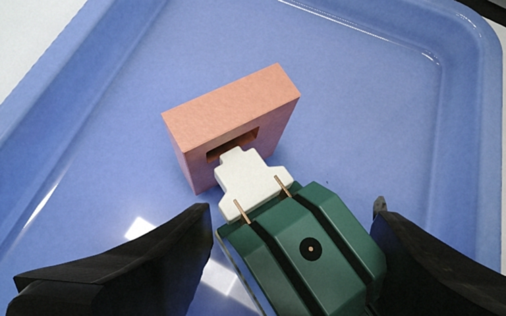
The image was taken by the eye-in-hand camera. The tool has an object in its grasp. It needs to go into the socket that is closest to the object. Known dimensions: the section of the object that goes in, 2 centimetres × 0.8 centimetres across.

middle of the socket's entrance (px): (232, 145)
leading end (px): (228, 154)
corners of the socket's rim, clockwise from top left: (205, 152), (259, 125), (256, 138), (207, 163)
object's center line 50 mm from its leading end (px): (297, 254)
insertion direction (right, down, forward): [-0.51, -0.82, 0.25]
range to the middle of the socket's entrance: 12.9 cm
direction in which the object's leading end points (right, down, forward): [-0.55, -0.77, 0.32]
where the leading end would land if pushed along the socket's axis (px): (225, 149)
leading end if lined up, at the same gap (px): (235, 149)
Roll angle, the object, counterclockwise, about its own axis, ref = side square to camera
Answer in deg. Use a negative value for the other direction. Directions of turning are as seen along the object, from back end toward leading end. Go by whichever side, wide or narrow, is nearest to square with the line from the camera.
-16
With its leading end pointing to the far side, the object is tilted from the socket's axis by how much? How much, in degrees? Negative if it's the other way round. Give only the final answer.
5
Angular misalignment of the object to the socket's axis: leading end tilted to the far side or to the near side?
far side
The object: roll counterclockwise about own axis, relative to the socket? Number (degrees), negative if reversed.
-2
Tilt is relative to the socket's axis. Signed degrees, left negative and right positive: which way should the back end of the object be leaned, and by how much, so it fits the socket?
-3°
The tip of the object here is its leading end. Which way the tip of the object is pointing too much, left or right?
It points too much to the left.
